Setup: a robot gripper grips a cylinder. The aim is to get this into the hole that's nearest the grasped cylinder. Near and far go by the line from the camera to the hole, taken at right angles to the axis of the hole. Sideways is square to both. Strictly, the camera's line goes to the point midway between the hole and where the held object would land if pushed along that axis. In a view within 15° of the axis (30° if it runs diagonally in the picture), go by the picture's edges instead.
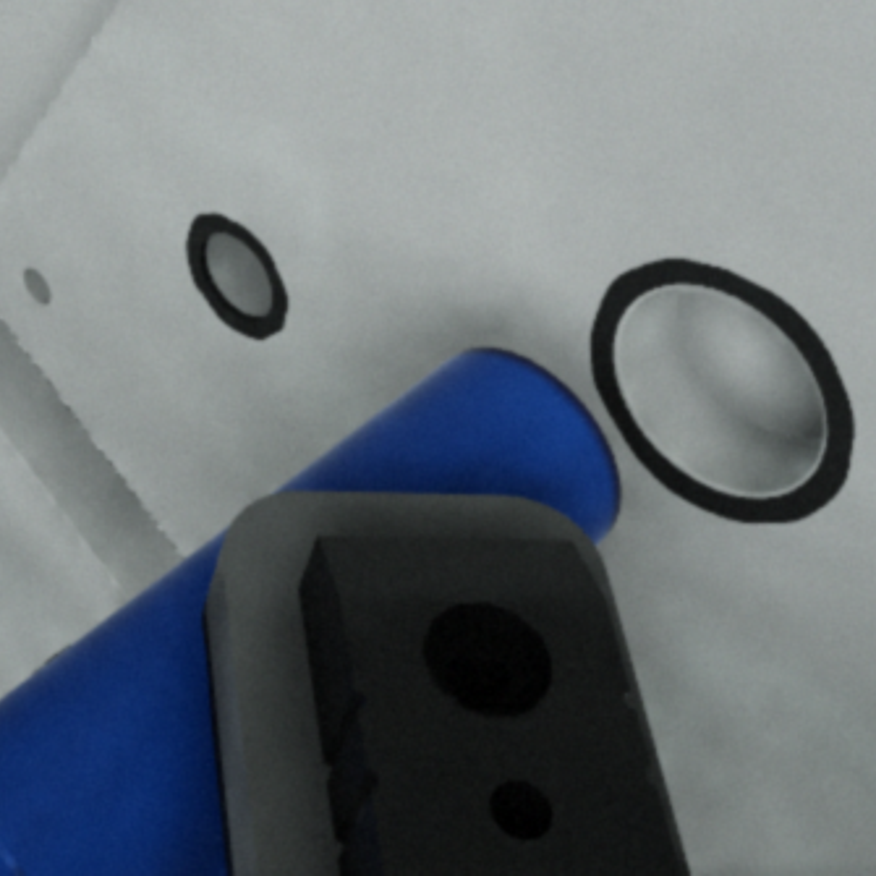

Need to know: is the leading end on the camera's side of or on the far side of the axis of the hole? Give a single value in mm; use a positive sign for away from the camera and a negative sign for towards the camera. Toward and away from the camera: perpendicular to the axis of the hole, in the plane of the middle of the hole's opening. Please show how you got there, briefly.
Leading end at (526, 446), hole at (716, 393)
Gap along the axis ≈ 15.0 mm
Pushed straight in, it lands at (649, 343)
Its miss has a component of 15.7 px away from the camera
Scale that way ≈ 9.65 px/mm
Offset = 15.7 / 9.65 = 1.6 mm
Answer: 1.6
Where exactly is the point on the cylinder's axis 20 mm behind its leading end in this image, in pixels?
(334, 607)
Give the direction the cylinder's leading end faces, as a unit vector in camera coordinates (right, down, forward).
[0.68, -0.44, 0.59]
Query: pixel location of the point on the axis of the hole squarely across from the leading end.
(595, 502)
